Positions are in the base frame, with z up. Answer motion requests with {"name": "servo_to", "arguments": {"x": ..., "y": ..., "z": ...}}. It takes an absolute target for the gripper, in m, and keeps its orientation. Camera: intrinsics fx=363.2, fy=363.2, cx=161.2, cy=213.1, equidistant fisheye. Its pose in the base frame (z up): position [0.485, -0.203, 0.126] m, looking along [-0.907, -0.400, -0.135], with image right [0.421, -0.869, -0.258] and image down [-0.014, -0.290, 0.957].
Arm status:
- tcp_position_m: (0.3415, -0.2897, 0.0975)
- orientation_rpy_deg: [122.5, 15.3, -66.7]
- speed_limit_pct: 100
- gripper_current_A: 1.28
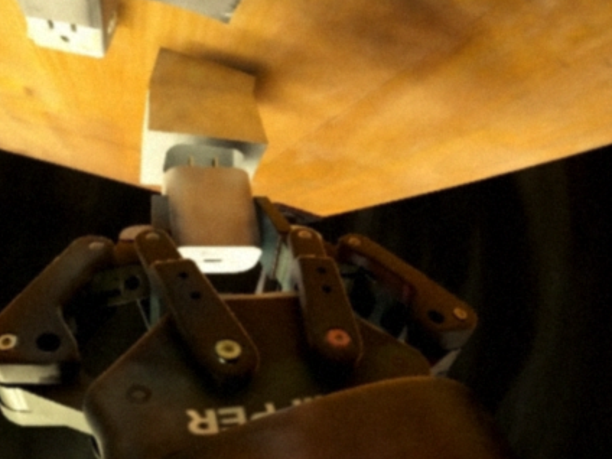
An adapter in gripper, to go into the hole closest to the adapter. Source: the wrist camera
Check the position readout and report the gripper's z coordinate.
0.0975
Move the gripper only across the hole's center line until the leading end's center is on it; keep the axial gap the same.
{"name": "servo_to", "arguments": {"x": 0.3355, "y": -0.2956, "z": 0.1012}}
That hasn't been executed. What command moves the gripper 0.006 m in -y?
{"name": "servo_to", "arguments": {"x": 0.3415, "y": -0.2957, "z": 0.0975}}
